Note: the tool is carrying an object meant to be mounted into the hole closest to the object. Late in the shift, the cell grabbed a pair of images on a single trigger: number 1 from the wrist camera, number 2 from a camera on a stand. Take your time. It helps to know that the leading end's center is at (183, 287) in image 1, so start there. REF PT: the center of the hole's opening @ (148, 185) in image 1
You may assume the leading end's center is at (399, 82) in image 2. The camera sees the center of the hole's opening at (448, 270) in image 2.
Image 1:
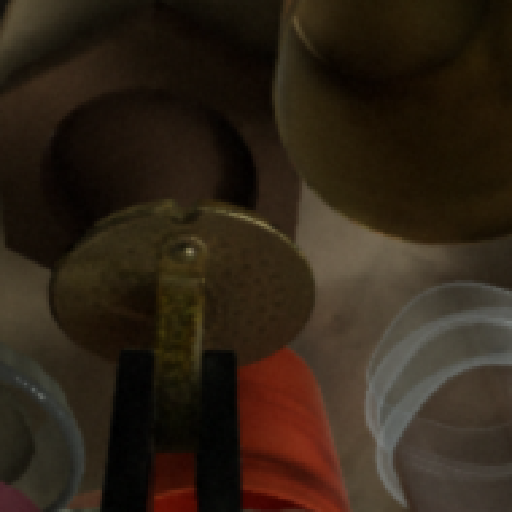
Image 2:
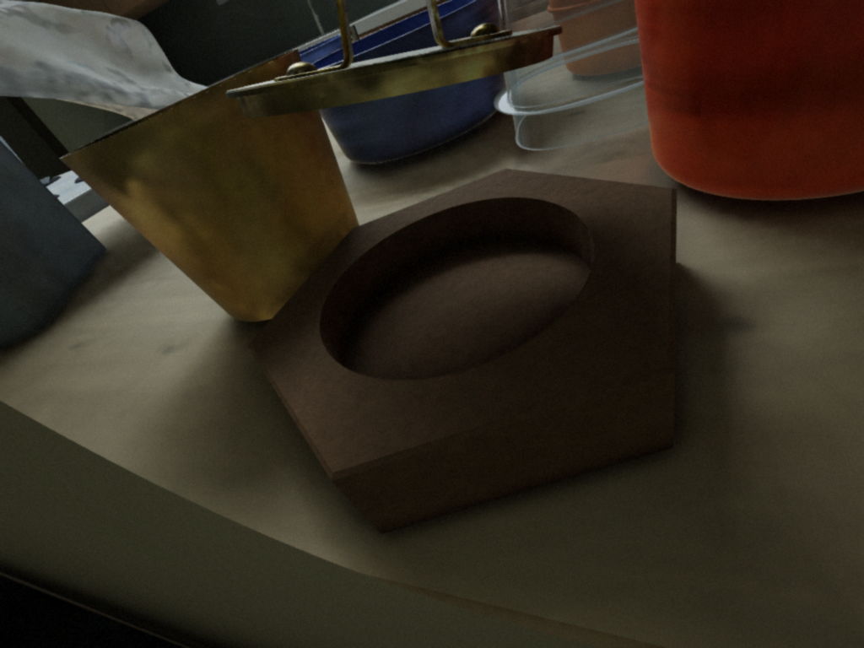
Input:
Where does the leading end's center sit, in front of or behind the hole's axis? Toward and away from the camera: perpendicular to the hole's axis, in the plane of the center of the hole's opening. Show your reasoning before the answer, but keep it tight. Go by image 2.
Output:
Image 2: leading end at (399, 82), hole at (448, 270)
Image 1: leading end at (183, 287), hole at (148, 185)
Let g be the gap along the axis, d the offset away from image 2's camera, and s the offset to the right in image 2
s ≈ 3.7 mm
In image 2 it looks 35.3 mm out along the axis: 0.86 g + 0.52 d - 0.01 s = 35.3
In image 1 it looks 12.2 mm across the axis (right is positive): 0.98 d + 0.18 s = 12.2
Solving: g = 34.0 mm, d = 11.8 mm
So: Behind
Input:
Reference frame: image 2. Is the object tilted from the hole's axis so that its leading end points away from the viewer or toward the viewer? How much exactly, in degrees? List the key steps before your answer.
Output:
If it were straight, the object would be seen about 82° from end-on
It's seen about 87° from end-on
Its rear end leans 87 - 82 = 5° away from the viewer, so its leading end points toward the viewer
So: Toward, 5 degrees
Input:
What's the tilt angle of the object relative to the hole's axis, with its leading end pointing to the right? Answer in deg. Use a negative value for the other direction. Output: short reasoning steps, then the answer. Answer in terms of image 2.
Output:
Leading end at (399, 82)
10 mm back along its center line: (387, 16)
If it were straight, that would be at (377, 20)
The difference has a component of 11.0 px to the right
At about 5.9 px/mm, that's 11.0 / 5.9 = 1.9 mm
Its rear end leans asin(1.9 / 10) = 11° that way, so its leading end points to the left
So: -11
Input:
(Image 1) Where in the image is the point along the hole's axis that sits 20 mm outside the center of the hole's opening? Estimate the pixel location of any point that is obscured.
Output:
(139, 232)
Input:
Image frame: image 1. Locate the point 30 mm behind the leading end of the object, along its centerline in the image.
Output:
(186, 423)
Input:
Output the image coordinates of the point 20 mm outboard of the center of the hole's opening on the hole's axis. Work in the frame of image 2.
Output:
(414, 182)
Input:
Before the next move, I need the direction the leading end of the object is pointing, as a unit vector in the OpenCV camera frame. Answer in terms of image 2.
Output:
[0.16, 0.83, 0.54]
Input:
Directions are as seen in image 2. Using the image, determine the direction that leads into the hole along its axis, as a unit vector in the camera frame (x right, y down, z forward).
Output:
[0.33, 0.73, 0.60]
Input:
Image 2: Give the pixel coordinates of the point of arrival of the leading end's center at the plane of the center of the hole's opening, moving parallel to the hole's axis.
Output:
(454, 239)
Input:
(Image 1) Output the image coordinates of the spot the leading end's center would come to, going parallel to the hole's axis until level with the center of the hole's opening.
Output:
(191, 198)
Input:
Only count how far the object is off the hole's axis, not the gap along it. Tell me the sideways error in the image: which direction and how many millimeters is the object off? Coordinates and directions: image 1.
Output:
Right, 12.1 mm
